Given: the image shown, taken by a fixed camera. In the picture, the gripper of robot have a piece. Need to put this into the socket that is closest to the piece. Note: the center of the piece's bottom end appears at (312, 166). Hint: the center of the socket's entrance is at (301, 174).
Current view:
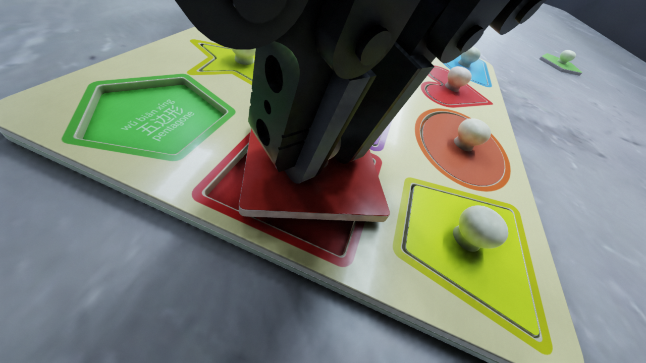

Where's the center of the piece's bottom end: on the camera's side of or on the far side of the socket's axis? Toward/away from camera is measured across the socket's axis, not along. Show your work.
Lower end at (312, 166), socket at (301, 174)
Gap along the axis ≈ 2.2 mm
Pushed straight in, it lands at (311, 170)
Its miss has a component of 5.8 px away from the camera
Scale that way ≈ 2.18 px/mm
Offset = 5.8 / 2.18 = 2.7 mm
=> Far side

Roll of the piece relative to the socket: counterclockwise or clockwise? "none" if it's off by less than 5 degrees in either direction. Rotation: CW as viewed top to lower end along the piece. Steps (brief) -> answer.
Across its lower end, its midline runs from (246, 160) to (371, 171)
Matched to the socket, that would run from (255, 142) to (372, 190)
So it's rolled about 25° counterclockwise
=> Counterclockwise

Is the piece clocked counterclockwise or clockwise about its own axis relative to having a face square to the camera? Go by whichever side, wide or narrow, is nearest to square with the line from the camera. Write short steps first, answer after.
Across its lower end, its midline runs from (246, 160) to (371, 171)
Square to the camera, that would run from (250, 150) to (373, 182)
So it's rolled about 14° counterclockwise
=> Counterclockwise

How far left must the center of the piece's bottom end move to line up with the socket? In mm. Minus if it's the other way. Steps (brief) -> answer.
Lower end at (312, 166), socket at (301, 174)
Gap along the axis ≈ 2.2 mm
Pushed straight in, it lands at (311, 170)
Its miss has a component of 8.4 px right
Scale that way ≈ 2.98 px/mm
Offset = 8.4 / 2.98 = 2.8 mm
=> 2.8

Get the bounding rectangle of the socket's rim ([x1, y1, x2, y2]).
[200, 117, 375, 258]

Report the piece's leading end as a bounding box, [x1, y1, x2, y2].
[238, 121, 387, 222]

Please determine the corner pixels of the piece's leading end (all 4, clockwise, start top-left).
(253, 121), (360, 134), (387, 222), (238, 216)

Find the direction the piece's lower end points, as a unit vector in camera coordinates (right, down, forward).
[-0.21, 0.66, 0.72]
